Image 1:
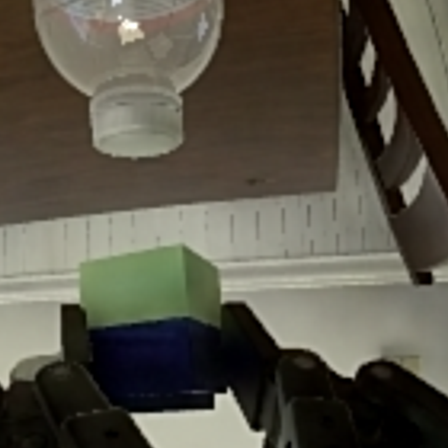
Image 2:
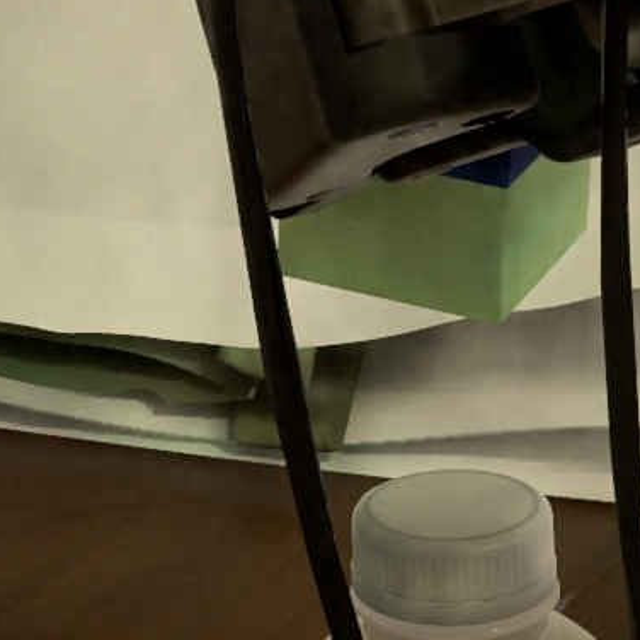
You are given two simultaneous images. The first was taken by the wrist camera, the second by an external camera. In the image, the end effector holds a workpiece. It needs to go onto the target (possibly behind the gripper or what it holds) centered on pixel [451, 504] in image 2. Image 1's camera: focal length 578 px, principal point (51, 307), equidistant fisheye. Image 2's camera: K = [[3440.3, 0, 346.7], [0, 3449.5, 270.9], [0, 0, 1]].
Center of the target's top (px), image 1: (138, 145)
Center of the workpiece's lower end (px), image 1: (151, 264)
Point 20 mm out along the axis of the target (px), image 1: (142, 207)
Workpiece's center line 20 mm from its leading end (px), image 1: (155, 332)
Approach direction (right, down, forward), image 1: [-0.02, -1.00, 0.06]
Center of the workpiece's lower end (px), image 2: (434, 252)
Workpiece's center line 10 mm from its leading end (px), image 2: (437, 184)
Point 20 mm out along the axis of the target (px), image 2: (447, 369)
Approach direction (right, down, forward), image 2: [0.04, 0.94, 0.34]
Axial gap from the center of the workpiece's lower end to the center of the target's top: 37.4 mm
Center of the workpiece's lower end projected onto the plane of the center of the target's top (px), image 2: (442, 509)
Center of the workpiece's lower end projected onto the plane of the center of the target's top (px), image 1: (145, 144)
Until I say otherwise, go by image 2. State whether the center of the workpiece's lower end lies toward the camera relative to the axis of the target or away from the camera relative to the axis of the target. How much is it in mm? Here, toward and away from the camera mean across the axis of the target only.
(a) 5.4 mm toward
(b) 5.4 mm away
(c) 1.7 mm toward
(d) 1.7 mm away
c
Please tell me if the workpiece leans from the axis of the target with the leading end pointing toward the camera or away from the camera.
Away
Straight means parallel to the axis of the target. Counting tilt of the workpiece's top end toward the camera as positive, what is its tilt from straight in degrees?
6°
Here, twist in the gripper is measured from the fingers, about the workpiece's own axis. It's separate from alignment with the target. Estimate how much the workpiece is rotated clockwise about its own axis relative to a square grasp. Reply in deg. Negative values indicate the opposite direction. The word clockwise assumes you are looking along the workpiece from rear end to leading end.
-33
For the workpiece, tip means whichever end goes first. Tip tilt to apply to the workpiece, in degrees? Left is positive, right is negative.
-4°
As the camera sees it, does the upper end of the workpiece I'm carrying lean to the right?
Yes
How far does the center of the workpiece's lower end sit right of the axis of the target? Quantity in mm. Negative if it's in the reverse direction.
-1.3
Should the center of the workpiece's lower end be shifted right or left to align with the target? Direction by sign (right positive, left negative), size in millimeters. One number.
1.3
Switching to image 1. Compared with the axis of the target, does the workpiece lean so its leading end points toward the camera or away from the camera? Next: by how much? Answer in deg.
7° away
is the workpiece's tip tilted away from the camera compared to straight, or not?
yes
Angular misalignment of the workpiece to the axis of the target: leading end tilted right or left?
Left
